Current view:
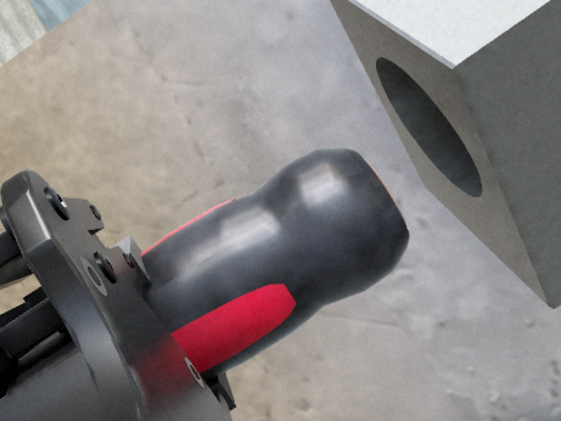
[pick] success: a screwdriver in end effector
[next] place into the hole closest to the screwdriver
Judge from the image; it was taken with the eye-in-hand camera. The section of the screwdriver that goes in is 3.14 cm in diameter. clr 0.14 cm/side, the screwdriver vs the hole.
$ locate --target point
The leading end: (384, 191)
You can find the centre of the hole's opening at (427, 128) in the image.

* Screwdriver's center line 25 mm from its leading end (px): (280, 253)
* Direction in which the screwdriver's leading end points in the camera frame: [0.84, -0.52, -0.12]
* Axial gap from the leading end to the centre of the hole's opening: 13.7 mm
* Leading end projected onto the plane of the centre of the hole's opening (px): (441, 153)
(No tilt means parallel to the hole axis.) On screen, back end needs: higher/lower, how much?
Lower, 3°
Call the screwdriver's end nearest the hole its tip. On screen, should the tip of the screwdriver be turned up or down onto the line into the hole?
up
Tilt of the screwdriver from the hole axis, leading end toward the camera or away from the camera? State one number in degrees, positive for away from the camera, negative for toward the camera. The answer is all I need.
1
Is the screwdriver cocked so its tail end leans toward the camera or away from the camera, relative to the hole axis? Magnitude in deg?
Toward, 1°
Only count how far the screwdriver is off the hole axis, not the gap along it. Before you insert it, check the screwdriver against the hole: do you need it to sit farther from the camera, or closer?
Closer
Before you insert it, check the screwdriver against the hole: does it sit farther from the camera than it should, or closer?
Farther
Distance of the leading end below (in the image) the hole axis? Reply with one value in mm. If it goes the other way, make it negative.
5.7
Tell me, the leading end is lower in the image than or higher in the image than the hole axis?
Lower
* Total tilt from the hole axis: 3°
